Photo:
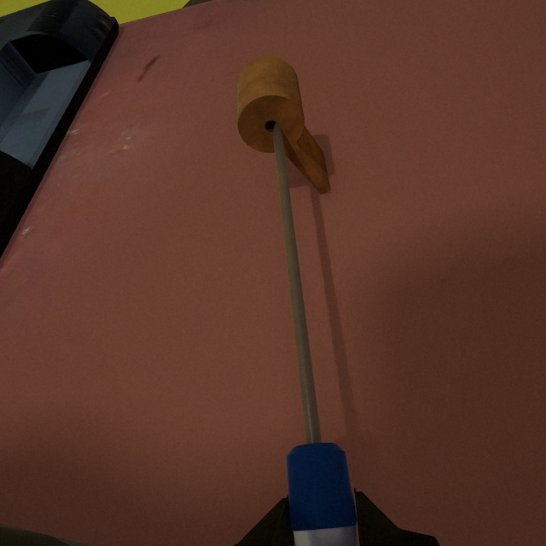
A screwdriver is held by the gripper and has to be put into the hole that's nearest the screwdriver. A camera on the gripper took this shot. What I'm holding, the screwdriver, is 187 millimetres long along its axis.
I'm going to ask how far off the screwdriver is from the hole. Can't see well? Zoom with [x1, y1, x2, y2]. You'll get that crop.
[220, 90, 320, 190]
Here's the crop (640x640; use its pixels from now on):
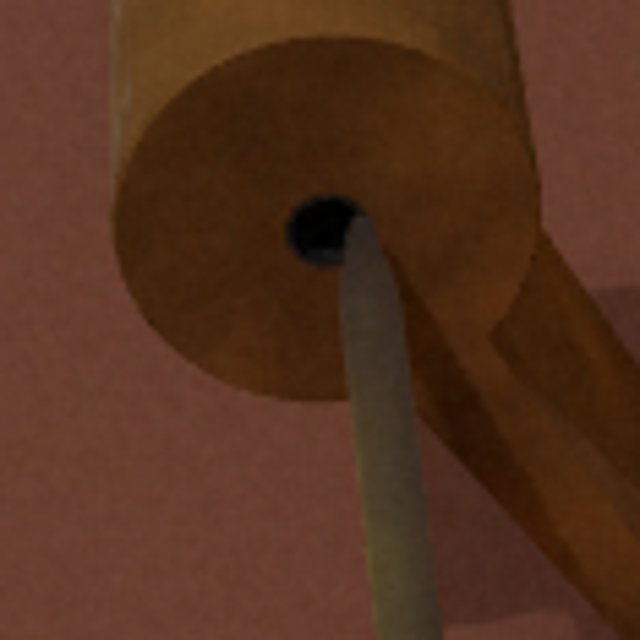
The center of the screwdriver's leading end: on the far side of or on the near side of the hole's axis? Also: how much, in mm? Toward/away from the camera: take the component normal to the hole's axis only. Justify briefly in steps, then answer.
Leading end at (360, 225), hole at (327, 231)
Gap along the axis ≈ 0.2 mm
Pushed straight in, it lands at (359, 223)
Its miss has a component of 4.2 px to the near side
Scale that way ≈ 12.81 px/mm
Offset = 4.2 / 12.81 = 0.3 mm
So: Near side, 0.3 mm
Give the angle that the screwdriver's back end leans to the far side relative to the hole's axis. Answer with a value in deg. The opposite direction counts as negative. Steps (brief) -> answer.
If it were straight, the screwdriver would be seen about 35° from end-on
It's seen about 38° from end-on
Its back end leans 38 - 35 = 3° to the far side, so its leading end points to the near side
So: 3
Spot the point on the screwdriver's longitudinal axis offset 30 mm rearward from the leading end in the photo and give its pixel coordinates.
(398, 542)
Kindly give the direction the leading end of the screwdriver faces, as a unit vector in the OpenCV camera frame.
[-0.07, -0.85, 0.53]
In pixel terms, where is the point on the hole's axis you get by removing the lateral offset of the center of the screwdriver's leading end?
(327, 232)
